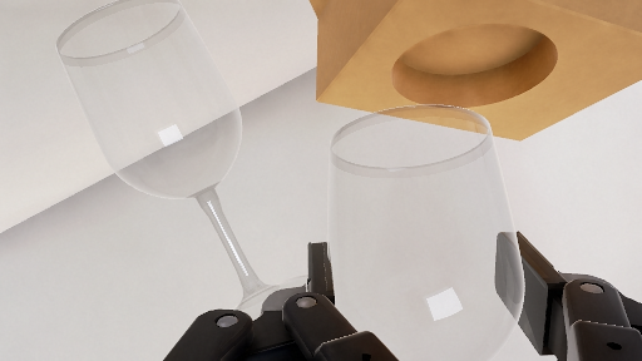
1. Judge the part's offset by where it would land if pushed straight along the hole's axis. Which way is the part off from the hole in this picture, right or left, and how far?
Left, 22.0 mm
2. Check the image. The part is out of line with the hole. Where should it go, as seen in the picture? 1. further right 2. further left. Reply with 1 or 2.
1
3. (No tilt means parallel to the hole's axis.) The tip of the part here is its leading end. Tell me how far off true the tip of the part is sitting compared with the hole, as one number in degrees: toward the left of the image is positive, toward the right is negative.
3.1°
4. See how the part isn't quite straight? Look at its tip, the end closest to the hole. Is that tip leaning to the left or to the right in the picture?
Left
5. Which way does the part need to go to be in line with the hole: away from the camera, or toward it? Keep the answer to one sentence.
It needs to go away from the camera.
